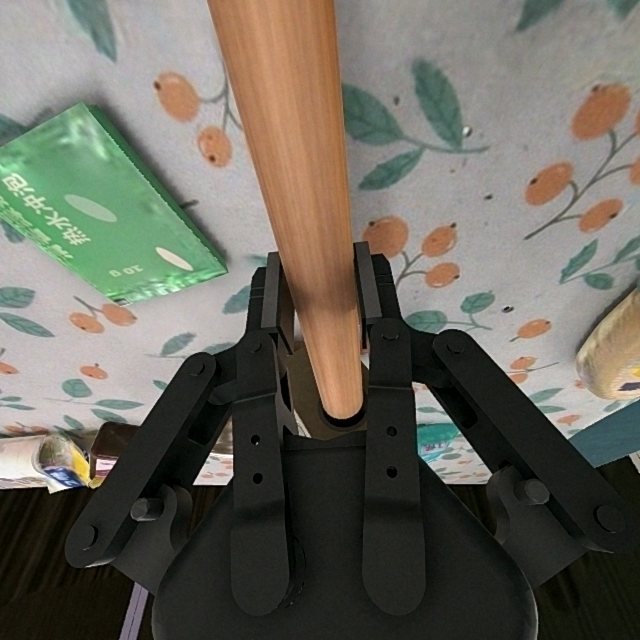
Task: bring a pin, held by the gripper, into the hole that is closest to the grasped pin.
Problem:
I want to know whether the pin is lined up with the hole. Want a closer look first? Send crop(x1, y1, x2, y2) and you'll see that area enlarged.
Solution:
crop(260, 300, 420, 460)
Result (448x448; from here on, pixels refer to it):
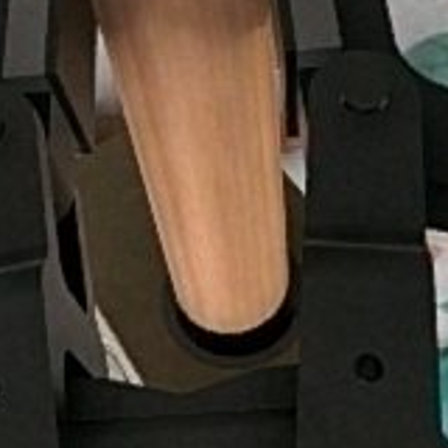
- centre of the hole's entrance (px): (234, 295)
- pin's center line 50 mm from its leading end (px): (208, 156)

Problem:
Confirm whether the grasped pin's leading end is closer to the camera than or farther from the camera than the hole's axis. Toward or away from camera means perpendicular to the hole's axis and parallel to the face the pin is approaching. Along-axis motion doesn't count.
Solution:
farther
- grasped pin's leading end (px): (230, 279)

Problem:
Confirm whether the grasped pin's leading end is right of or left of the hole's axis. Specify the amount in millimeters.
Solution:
left, 0.2 mm
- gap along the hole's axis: 2.8 mm
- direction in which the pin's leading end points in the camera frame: [0.14, 0.66, 0.74]
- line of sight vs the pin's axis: 27 degrees
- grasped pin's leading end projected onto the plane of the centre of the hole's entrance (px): (231, 285)
